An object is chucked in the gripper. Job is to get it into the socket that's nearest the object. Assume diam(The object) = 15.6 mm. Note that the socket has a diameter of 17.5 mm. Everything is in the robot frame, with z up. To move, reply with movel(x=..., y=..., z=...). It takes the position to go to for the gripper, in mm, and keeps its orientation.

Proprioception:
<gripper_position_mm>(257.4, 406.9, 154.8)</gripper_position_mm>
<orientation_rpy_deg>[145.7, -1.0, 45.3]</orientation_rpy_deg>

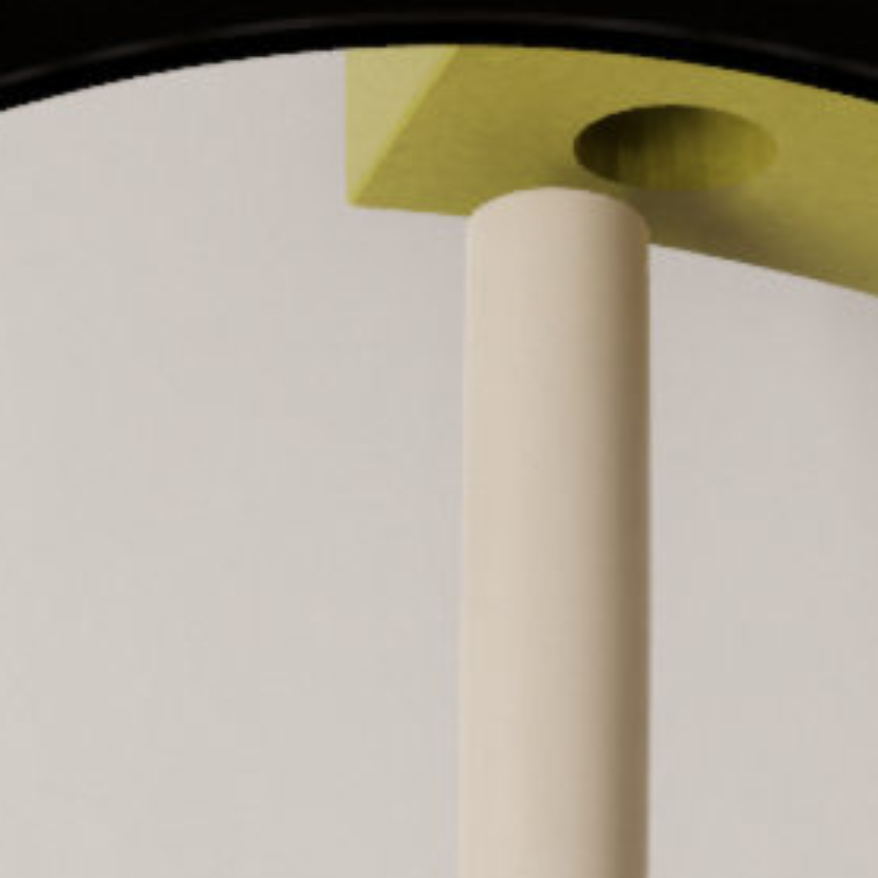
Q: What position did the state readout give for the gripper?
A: (257.4, 406.9, 154.8)
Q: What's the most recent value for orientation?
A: [145.7, -1.0, 45.3]
